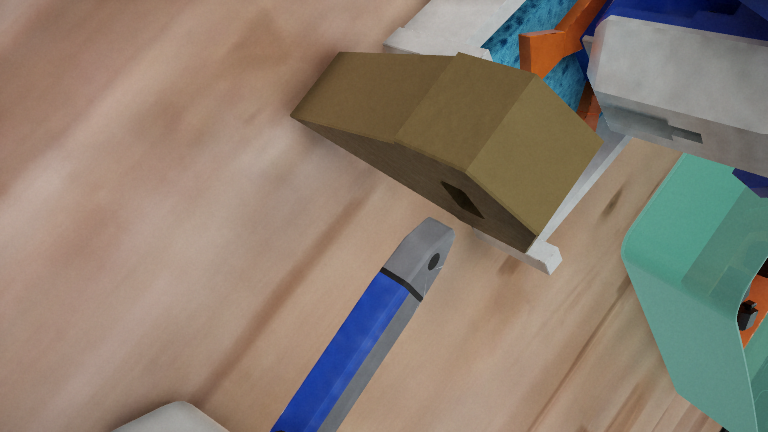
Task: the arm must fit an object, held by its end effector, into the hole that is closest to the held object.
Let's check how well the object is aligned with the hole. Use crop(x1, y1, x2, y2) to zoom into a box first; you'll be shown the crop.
crop(240, 82, 590, 432)
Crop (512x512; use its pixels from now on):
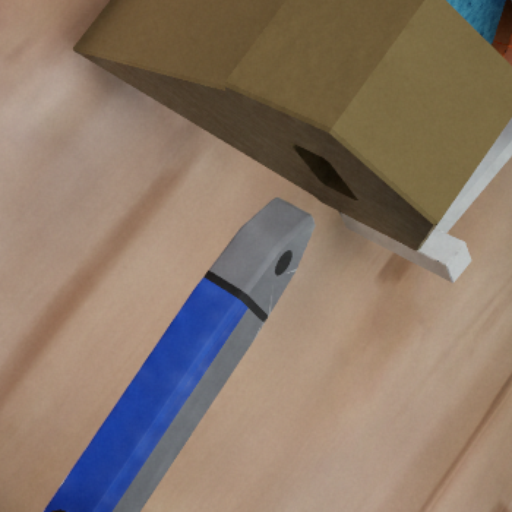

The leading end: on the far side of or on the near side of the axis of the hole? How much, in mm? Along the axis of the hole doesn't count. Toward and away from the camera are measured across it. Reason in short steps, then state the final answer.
Leading end at (296, 207), hole at (324, 172)
Gap along the axis ≈ 7.1 mm
Pushed straight in, it lands at (325, 168)
Its miss has a component of 3.6 px to the near side
Scale that way ≈ 1.55 px/mm
Offset = 3.6 / 1.55 = 2.3 mm
Answer: Near side, 2.3 mm

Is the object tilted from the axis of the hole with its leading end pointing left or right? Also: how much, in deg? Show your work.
Leading end at (296, 207)
30 mm back along its center line: (177, 385)
If it were straight, that would be at (172, 380)
The difference has a component of 7.0 px right
At about 7.26 px/mm, that's 7.0 / 7.26 = 1.0 mm
Its rear end leans asin(1.0 / 30) = 2° that way, so its leading end points left
Answer: Left, 2°

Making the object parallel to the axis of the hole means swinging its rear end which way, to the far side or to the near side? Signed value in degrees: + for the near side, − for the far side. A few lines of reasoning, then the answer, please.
If it were straight, the object would be seen about 80° from end-on
It's seen about 79° from end-on
Its rear end leans 80 - 79 = 1° to the near side, so its leading end points to the far side
Answer: -1

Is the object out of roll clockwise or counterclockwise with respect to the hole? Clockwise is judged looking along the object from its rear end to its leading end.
Clockwise

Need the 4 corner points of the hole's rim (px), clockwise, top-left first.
(287, 140), (327, 159), (360, 202), (322, 183)

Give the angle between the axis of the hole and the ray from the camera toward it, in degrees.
77°

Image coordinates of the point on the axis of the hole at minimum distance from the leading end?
(296, 211)
